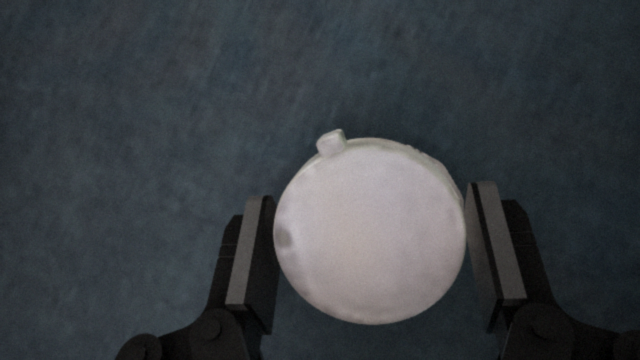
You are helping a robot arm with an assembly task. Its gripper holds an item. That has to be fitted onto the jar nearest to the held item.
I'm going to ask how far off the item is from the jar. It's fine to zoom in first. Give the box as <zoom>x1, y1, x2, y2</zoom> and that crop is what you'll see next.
<zoom>160, 30, 490, 360</zoom>
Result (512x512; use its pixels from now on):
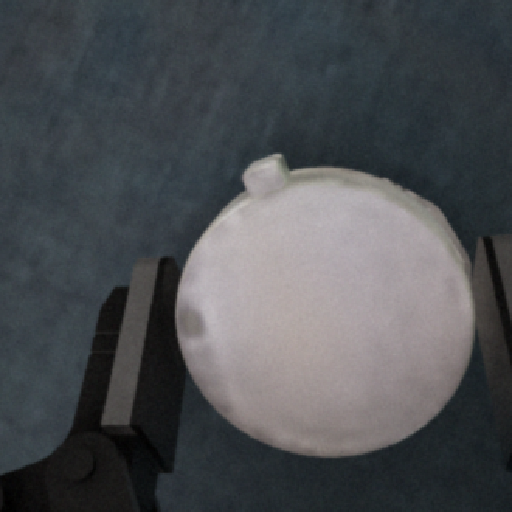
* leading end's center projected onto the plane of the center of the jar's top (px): x=326, y=288
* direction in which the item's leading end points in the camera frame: [0.15, -0.27, 0.95]
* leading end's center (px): x=323, y=300
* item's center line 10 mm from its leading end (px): x=321, y=321

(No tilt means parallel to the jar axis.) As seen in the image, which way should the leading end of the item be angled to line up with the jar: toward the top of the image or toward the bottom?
bottom

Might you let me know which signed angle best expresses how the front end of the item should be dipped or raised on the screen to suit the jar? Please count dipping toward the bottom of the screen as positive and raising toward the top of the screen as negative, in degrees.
+12°
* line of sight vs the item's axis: 22°
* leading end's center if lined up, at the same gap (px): x=352, y=304

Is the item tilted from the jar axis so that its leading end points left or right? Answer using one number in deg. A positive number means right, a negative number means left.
0

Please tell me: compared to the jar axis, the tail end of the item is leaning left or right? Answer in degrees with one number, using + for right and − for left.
0
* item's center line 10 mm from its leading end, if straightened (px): x=321, y=309

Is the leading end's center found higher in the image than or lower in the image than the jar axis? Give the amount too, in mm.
0.5 mm higher

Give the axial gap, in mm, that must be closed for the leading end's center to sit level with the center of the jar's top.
Unclear from nearly end-on: probably 13 to 29 mm. A look from the side would help.
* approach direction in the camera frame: [0.15, -0.06, 0.99]
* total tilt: 12°
